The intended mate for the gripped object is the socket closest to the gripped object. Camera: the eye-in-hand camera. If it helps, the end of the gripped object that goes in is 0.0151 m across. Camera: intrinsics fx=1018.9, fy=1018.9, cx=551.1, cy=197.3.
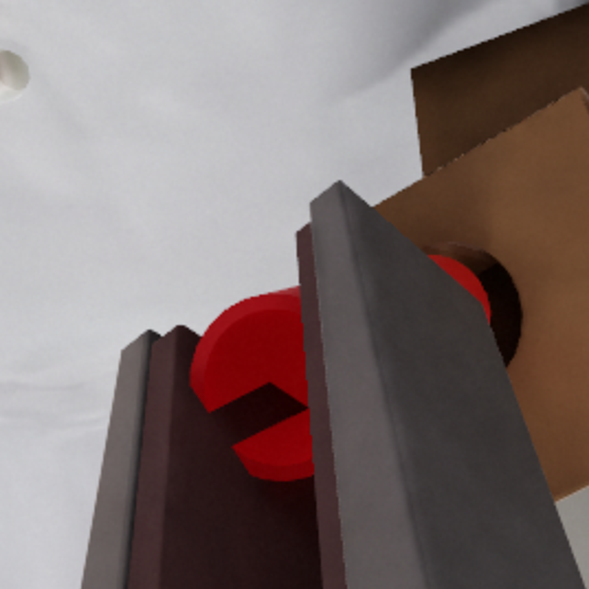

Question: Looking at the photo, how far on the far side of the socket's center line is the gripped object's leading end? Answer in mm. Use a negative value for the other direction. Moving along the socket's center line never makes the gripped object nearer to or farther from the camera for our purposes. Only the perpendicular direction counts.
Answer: 1

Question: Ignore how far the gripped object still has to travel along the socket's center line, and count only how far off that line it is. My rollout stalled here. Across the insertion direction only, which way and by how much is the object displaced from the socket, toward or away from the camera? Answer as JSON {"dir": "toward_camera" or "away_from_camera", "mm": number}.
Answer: {"dir": "away_from_camera", "mm": 1}

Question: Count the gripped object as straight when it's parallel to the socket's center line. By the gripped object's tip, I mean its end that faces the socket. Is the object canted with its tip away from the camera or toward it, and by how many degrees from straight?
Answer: Tip away from the camera, 8°

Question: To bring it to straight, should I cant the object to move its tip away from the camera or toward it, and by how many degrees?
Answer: Tip toward the camera, 8°

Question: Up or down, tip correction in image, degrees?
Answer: Down 9°

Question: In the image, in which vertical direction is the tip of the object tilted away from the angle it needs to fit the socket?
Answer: Up

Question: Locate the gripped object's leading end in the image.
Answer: (433, 314)

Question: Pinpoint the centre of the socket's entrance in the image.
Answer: (447, 319)

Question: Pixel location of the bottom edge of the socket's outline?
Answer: (439, 400)

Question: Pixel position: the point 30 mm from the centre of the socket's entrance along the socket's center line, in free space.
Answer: (329, 309)

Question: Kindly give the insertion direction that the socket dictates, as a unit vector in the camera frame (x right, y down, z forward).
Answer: [0.29, 0.15, 0.94]

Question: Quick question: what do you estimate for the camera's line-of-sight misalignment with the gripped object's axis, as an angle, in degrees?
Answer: 19

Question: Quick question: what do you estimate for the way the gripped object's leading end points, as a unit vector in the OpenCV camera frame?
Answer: [0.18, -0.02, 0.98]

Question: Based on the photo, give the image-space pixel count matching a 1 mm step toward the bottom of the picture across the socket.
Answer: 8.0

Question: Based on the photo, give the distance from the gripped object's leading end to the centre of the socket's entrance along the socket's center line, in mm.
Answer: 3

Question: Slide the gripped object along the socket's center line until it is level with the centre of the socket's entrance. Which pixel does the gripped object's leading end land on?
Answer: (443, 315)

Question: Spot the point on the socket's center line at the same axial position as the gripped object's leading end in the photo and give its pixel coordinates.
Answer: (438, 319)
